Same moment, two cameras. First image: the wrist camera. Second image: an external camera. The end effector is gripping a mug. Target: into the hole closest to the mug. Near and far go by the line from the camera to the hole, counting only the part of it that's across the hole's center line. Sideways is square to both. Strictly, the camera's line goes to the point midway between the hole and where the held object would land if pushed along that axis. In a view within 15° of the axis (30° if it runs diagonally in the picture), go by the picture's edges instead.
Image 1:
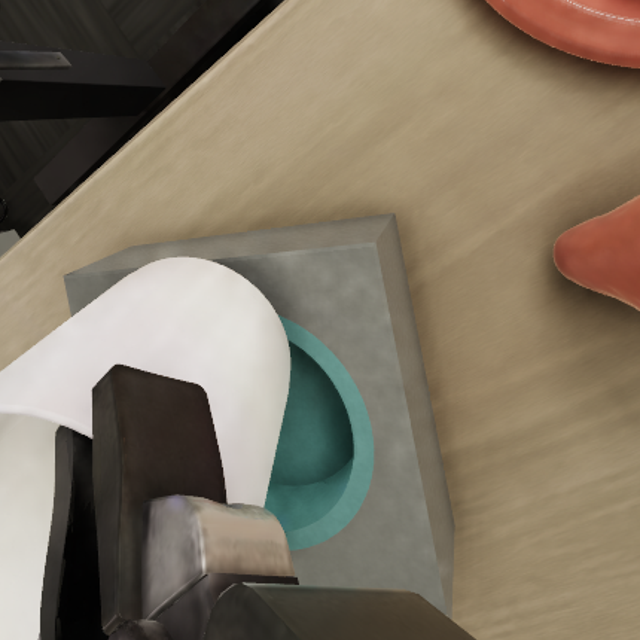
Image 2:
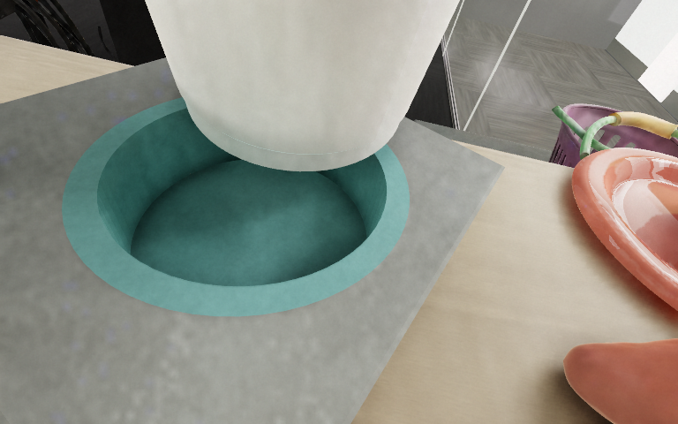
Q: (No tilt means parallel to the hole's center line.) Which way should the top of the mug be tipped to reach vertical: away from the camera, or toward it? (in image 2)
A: away
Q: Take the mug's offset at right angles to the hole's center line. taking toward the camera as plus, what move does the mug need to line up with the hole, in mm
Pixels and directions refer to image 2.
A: +29.2 mm
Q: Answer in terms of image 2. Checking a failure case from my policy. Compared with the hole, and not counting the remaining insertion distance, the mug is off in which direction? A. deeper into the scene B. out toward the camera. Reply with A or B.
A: A
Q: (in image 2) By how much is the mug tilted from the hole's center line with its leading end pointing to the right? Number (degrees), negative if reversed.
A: 1
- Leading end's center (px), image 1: [193, 351]
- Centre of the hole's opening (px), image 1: [249, 428]
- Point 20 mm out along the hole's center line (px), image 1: [225, 464]
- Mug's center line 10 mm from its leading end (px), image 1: [183, 368]
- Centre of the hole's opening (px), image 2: [256, 169]
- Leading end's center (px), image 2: [299, 91]
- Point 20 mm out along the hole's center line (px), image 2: [253, 98]
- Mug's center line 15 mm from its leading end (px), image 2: [302, 44]
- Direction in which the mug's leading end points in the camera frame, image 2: [-0.15, 0.54, 0.83]
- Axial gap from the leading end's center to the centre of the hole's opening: 6.9 mm
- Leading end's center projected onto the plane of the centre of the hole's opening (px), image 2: [297, 111]
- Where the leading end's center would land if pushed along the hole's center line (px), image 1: [203, 342]
